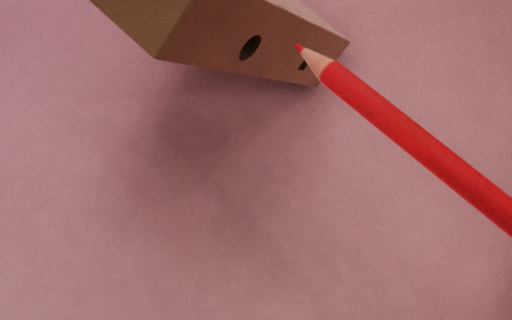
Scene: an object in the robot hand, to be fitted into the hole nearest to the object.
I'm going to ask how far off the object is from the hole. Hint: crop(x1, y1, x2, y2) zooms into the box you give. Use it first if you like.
crop(210, 0, 390, 180)
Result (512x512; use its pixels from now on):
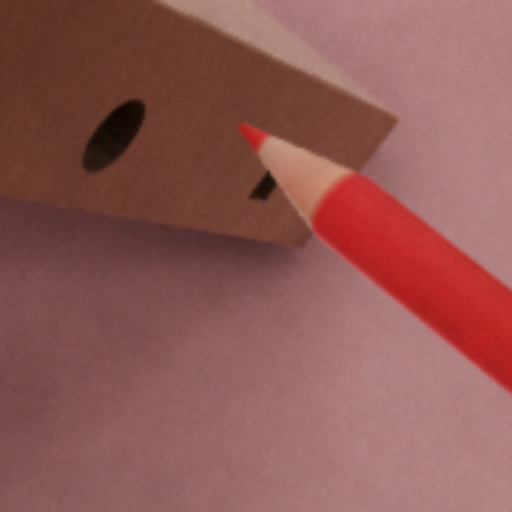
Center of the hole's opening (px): (114, 136)
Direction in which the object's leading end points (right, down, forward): [-0.68, -0.64, 0.36]
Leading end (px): (241, 126)
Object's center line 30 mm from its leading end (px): (467, 307)
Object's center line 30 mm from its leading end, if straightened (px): (471, 312)
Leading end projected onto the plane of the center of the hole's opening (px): (171, 69)
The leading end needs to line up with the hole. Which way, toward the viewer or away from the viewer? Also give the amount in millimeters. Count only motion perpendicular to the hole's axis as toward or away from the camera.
Toward, 1 mm
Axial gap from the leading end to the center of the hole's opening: 10 mm
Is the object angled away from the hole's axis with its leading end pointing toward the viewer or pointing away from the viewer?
Away
